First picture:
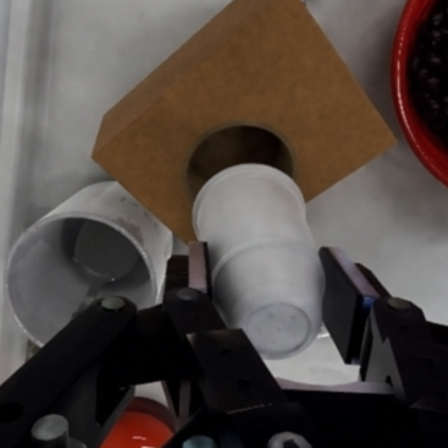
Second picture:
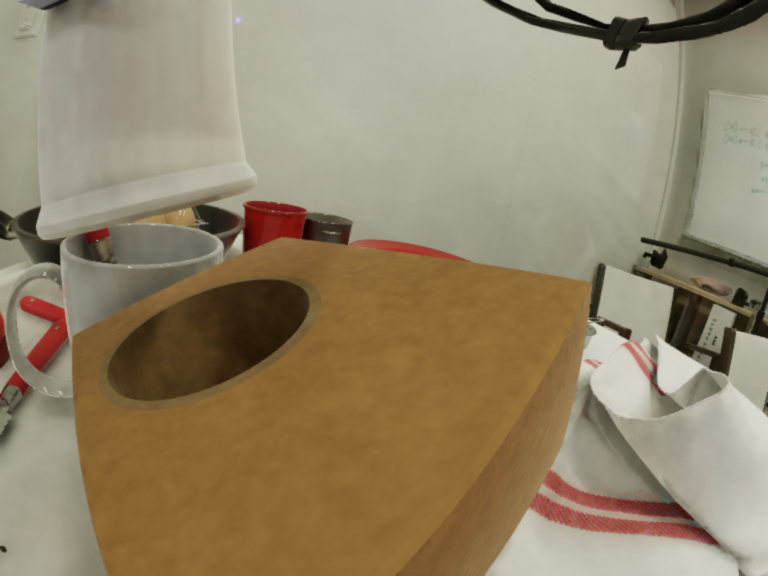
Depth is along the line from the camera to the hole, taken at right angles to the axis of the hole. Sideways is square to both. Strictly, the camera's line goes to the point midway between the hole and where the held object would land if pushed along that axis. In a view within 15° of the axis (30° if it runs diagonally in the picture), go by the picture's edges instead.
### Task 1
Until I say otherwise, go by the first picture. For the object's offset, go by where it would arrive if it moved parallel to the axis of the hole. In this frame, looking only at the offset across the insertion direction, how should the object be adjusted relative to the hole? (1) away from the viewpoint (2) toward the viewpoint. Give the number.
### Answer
2
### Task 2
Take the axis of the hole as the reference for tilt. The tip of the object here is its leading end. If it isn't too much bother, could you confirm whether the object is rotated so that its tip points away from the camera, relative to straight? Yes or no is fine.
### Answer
Yes
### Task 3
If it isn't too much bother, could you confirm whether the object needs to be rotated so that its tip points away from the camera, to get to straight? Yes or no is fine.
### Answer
No
